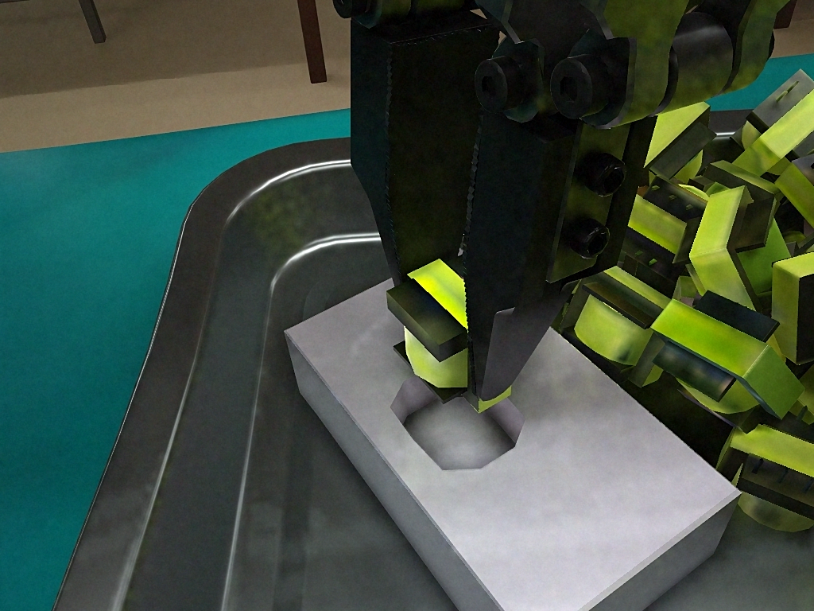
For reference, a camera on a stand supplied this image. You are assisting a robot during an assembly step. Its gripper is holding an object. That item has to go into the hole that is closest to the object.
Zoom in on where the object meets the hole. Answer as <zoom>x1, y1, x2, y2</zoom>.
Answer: <zoom>340, 260, 660, 580</zoom>
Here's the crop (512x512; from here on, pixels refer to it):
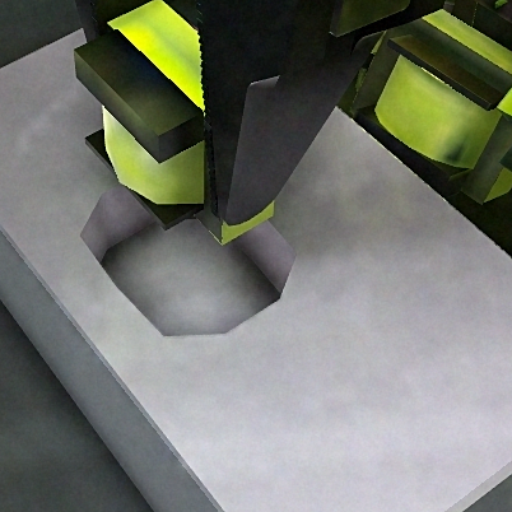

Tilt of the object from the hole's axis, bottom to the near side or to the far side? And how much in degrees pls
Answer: 1 deg to the near side

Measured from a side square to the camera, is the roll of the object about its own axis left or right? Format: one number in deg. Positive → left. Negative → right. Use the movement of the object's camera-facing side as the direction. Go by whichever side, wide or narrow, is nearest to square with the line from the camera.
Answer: -36

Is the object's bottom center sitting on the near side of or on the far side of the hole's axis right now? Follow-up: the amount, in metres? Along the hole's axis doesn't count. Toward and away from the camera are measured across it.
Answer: 0.0088 m to the far side

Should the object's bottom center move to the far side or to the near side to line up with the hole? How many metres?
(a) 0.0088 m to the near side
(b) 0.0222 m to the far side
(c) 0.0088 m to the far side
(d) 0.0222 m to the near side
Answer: a
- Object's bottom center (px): (186, 167)
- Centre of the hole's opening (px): (186, 244)
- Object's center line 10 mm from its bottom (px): (186, 111)
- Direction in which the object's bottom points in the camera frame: [0.05, 0.72, 0.69]

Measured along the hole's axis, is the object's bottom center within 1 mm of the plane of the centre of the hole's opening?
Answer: No
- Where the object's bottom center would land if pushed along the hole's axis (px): (187, 188)
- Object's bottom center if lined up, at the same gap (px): (186, 224)
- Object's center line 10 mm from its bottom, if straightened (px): (185, 112)
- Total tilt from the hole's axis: 1 deg
